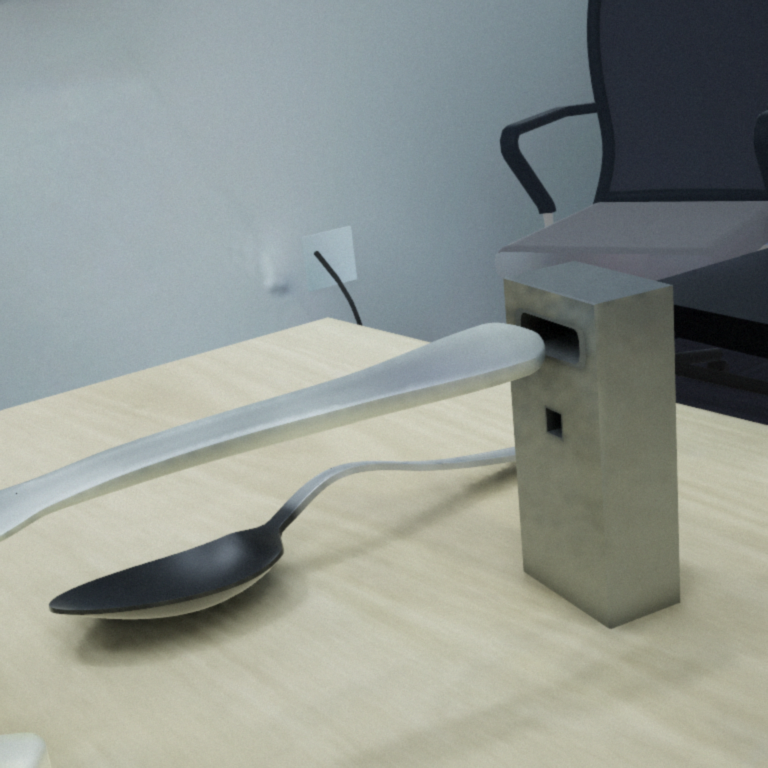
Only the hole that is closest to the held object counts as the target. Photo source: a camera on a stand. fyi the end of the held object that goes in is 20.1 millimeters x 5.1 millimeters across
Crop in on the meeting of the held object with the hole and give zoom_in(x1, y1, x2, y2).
zoom_in(260, 130, 700, 570)
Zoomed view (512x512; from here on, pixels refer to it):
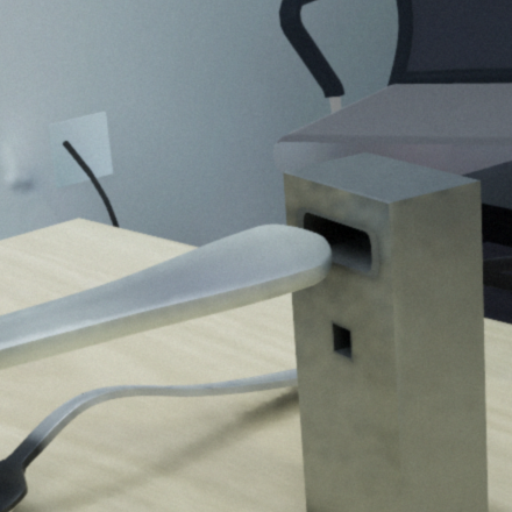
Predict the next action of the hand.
Tilt the held object's back end 3° up in the image, pivoting on its leading end. Twist it 14° counterclockwise, as seen from its back end. Then slide it straight in.
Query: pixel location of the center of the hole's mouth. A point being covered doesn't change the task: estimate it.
(336, 242)
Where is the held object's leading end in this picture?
(323, 243)
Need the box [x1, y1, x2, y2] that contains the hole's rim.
[302, 210, 372, 276]
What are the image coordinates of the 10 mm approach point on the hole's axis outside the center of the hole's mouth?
(294, 253)
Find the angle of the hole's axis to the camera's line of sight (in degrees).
58°
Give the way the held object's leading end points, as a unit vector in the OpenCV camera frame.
[0.88, -0.27, 0.38]
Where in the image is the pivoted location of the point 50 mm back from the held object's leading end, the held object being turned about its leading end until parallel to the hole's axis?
(99, 300)
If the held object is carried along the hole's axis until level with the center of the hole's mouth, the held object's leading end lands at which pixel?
(337, 240)
